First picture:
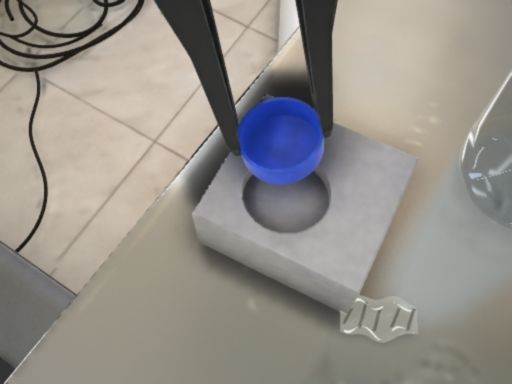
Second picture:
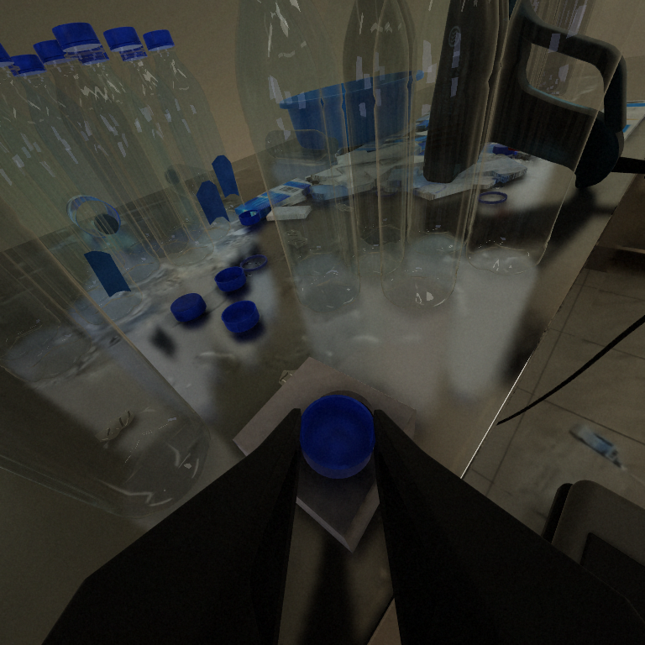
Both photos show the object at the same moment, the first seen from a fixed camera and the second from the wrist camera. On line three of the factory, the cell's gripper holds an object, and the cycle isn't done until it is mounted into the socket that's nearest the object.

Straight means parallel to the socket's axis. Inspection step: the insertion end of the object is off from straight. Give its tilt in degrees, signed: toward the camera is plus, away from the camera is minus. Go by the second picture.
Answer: -2°
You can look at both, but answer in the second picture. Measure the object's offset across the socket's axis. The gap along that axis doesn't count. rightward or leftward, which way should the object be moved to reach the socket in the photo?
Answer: rightward
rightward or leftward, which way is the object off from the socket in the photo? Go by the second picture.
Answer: leftward
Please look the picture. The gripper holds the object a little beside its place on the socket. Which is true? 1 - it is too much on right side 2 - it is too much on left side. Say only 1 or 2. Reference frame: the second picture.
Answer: 2
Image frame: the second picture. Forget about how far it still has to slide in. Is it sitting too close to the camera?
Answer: Yes
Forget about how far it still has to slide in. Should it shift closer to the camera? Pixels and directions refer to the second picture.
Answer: No
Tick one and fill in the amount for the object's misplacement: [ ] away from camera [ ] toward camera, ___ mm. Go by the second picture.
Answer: Toward camera, 12.6 mm
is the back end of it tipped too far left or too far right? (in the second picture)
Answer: right
